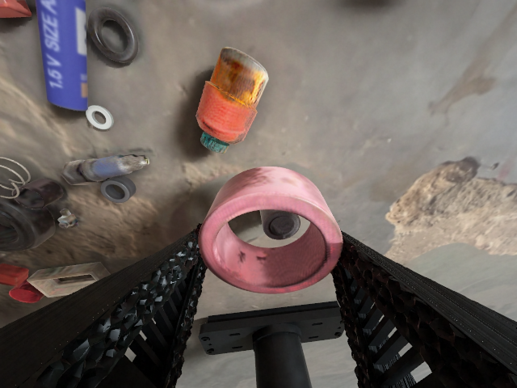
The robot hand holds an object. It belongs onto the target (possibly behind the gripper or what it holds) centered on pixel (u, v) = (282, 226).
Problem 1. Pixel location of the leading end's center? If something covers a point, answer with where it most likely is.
(268, 217)

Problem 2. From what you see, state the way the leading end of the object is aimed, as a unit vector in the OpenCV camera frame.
[0.04, -0.51, 0.86]

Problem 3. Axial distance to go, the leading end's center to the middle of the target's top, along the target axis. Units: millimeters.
7.2 mm

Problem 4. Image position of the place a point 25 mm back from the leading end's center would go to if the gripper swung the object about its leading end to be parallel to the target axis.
(275, 247)

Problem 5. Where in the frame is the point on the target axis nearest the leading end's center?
(284, 233)

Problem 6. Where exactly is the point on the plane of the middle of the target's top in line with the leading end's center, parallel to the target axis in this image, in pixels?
(266, 211)

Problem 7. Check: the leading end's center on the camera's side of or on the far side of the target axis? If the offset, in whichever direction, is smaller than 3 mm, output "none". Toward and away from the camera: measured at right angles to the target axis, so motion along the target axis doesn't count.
Camera's side

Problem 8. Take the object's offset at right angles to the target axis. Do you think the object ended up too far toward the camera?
Yes

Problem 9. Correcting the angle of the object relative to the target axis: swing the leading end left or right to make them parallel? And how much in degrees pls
Left, 8.0°
